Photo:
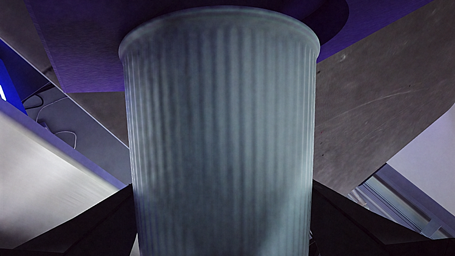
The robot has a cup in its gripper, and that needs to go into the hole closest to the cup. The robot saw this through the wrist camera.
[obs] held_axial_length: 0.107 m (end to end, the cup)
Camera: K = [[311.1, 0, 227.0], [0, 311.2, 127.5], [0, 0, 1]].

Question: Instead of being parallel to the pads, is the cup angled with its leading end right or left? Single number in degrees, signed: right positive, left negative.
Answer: -0.2
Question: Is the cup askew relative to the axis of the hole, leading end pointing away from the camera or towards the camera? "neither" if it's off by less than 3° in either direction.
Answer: Away
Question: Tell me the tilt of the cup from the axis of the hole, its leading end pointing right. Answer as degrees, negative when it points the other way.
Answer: +5.5
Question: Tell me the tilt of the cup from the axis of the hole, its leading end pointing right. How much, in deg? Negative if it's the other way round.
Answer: +5.5
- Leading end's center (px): (219, 58)
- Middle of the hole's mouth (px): (240, 42)
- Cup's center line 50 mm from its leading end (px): (222, 175)
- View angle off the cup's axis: 67.5°
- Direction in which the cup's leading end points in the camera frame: [-0.03, -0.98, 0.17]
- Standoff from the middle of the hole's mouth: 6 mm
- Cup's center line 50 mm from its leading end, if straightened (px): (234, 174)
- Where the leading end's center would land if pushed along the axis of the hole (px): (217, 44)
